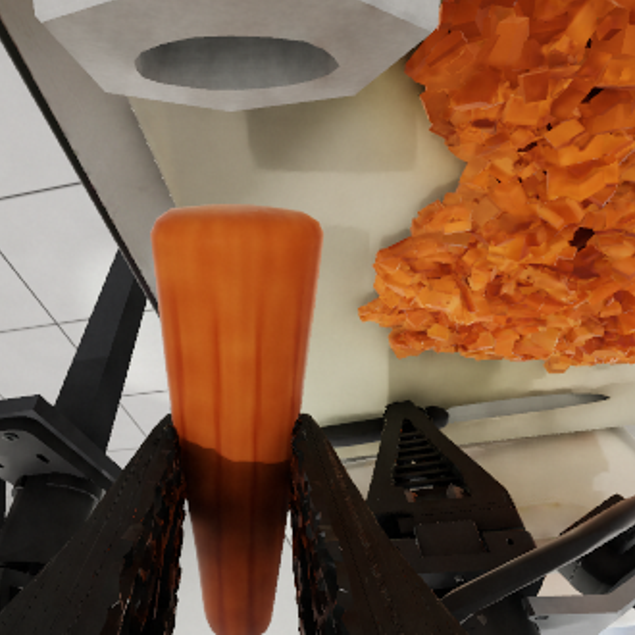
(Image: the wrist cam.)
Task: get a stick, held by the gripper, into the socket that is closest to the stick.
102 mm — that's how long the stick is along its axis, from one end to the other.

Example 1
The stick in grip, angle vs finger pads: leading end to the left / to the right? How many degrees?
Right, 0.2 degrees
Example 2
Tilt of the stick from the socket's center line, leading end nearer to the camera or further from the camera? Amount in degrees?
Nearer, 8.1 degrees
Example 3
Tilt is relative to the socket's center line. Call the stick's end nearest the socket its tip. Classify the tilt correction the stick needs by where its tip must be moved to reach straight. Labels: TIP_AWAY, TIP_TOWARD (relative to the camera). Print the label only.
TIP_AWAY
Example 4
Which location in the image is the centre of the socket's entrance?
(237, 68)
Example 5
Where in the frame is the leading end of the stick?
(235, 206)
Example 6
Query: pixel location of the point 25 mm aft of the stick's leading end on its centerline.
(236, 347)
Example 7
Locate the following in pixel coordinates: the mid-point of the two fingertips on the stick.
(239, 424)
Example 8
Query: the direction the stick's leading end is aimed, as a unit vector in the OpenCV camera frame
[0.00, -0.94, -0.34]
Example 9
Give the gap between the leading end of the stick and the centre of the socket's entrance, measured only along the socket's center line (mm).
20 mm
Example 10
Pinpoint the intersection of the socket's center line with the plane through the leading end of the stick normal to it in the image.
(239, 206)
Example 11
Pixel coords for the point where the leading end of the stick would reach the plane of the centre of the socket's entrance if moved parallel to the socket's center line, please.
(232, 67)
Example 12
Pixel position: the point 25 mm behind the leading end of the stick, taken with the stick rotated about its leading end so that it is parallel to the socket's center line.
(237, 355)
